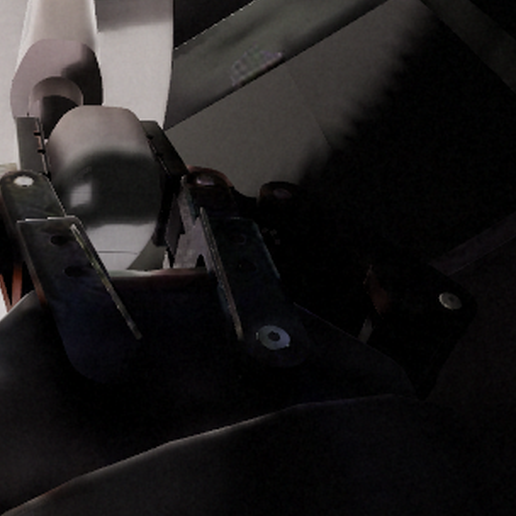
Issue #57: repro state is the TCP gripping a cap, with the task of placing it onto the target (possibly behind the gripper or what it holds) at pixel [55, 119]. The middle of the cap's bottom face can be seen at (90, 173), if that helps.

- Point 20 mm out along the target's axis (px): (52, 158)
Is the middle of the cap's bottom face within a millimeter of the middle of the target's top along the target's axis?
No
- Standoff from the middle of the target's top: 25.5 mm
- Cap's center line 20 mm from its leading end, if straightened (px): (91, 223)
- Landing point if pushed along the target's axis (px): (89, 122)
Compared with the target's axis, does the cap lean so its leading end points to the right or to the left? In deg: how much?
Left, 8 degrees
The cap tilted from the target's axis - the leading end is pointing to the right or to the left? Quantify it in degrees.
Left, 8 degrees
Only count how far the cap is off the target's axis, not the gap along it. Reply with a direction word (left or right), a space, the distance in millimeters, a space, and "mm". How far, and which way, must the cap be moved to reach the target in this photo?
left 11.1 mm
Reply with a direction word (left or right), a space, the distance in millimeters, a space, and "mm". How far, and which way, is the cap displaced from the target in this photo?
right 11.1 mm
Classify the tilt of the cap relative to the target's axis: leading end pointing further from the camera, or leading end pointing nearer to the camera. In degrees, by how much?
Further, 1 degree
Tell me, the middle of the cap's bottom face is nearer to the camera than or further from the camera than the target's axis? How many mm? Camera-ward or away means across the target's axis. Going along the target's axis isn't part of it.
Further, 0.8 mm
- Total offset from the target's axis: 11.1 mm
